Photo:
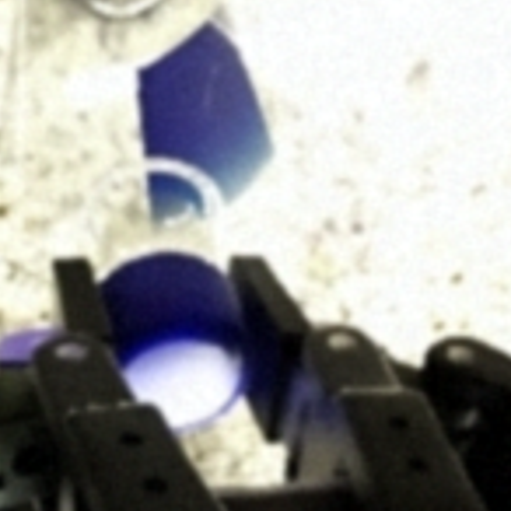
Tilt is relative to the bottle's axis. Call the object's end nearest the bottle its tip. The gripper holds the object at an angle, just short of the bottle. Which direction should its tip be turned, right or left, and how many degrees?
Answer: Right, 5.4 degrees

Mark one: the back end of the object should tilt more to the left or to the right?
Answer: left

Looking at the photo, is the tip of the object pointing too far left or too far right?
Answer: It's pointing too far left.

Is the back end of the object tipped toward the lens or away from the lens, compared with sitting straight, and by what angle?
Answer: Toward the lens, 4.3°

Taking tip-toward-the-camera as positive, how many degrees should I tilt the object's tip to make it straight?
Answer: 4.3 degrees

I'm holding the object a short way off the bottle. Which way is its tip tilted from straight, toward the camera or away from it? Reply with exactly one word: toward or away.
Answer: away

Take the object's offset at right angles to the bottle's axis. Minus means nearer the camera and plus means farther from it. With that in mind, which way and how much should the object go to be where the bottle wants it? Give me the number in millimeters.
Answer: +2.2 mm
